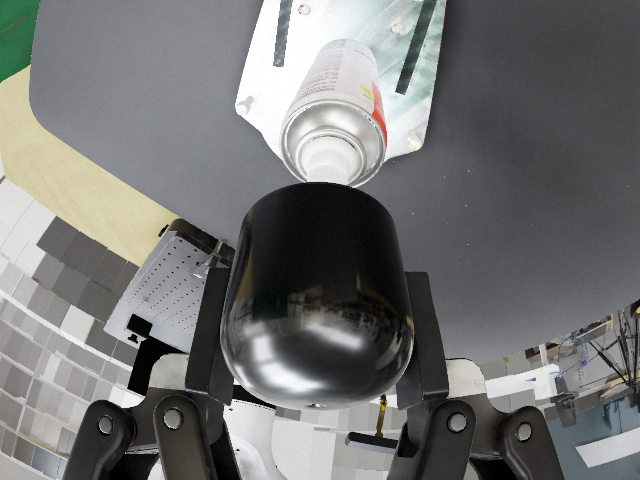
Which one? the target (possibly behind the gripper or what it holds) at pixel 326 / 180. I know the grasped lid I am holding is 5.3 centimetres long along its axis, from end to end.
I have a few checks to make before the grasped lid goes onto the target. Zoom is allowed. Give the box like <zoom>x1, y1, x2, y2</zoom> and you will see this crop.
<zoom>150, 90, 520, 460</zoom>
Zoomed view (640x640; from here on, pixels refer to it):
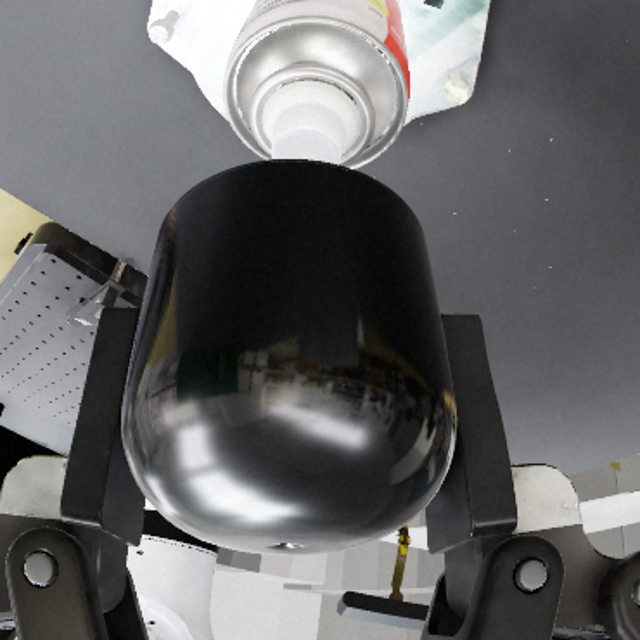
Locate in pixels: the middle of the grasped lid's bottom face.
[291, 266]
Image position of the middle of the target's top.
[305, 156]
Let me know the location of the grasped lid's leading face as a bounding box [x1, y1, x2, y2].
[157, 157, 426, 340]
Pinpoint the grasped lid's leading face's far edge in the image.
[280, 340]
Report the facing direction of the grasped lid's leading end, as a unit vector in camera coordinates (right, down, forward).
[0.01, -0.74, 0.67]
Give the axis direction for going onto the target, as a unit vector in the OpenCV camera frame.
[0.11, -0.76, 0.64]
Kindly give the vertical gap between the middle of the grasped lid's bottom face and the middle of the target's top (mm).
31.4 mm
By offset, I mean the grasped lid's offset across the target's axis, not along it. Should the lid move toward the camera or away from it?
toward
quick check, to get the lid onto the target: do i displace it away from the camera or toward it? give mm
toward the camera, 2.5 mm
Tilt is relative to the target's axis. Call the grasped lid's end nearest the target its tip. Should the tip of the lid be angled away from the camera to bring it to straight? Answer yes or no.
no
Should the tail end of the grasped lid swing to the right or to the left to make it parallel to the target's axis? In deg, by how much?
left, 6°
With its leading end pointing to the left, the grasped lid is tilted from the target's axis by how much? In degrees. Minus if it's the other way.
6
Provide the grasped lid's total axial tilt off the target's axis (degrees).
6°
